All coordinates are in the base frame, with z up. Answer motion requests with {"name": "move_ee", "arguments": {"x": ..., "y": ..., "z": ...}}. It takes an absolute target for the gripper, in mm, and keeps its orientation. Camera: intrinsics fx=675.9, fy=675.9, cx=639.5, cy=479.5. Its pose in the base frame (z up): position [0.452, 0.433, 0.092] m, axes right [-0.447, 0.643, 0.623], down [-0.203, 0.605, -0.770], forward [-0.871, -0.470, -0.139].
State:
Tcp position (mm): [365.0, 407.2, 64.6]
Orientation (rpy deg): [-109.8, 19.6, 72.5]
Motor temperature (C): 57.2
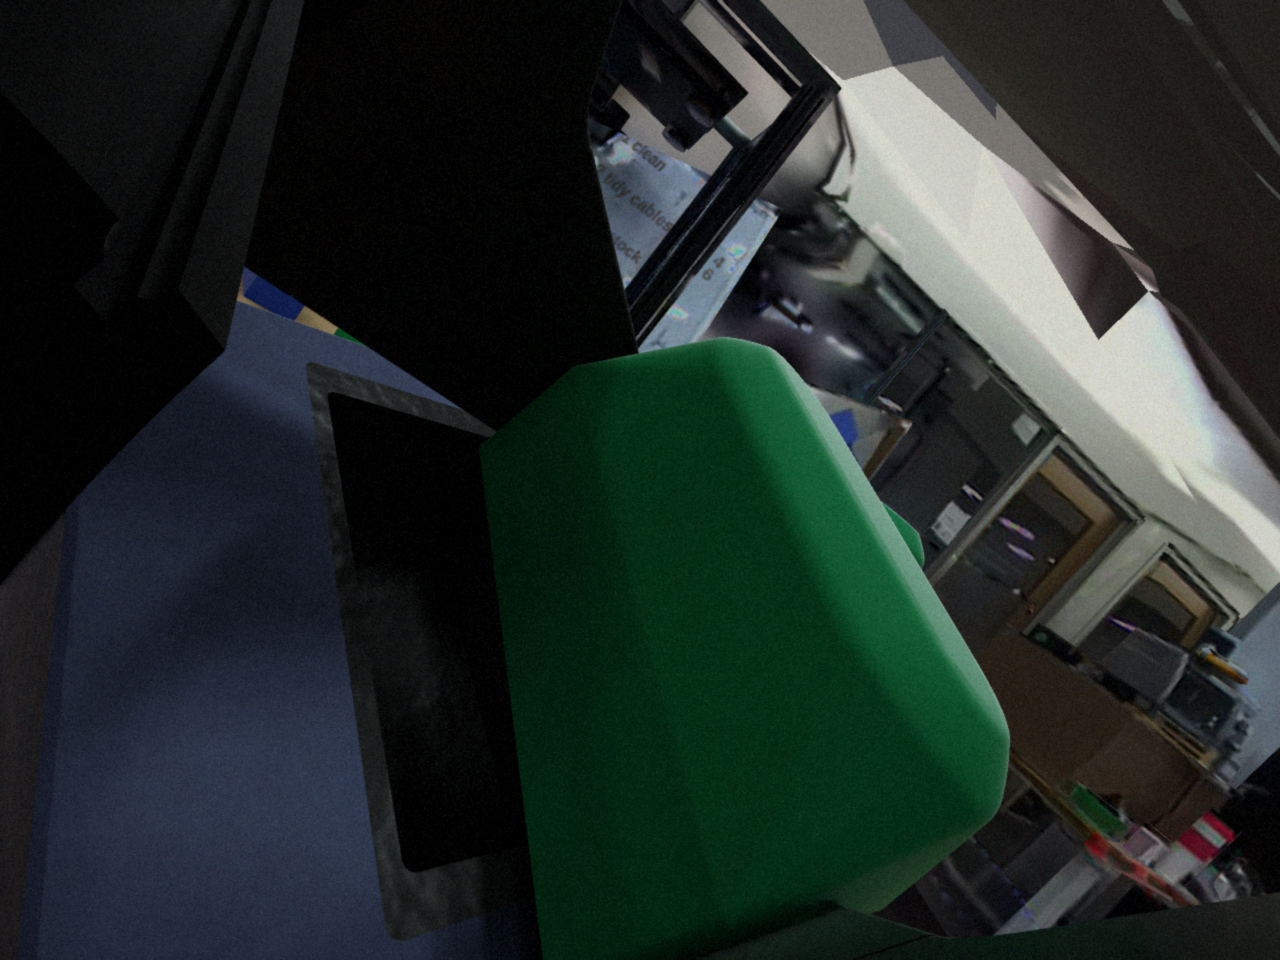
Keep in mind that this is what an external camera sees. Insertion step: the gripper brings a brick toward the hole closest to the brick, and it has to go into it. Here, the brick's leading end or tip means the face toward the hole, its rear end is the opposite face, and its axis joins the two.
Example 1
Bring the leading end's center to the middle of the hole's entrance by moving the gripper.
{"name": "move_ee", "arguments": {"x": 369.0, "y": 387.0, "z": 59.9}}
